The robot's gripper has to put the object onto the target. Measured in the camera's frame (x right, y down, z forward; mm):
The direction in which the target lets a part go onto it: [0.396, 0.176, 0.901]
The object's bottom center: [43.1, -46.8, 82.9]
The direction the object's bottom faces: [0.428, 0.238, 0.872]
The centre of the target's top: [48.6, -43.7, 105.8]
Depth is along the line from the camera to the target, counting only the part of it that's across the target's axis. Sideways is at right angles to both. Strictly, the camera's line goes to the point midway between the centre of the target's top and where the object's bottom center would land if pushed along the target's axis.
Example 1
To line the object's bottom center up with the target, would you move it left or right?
left
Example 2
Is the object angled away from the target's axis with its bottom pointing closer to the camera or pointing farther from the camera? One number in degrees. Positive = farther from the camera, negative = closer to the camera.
-3
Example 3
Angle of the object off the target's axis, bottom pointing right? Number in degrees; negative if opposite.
3
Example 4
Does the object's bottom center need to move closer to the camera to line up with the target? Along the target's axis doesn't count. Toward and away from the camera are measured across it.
no
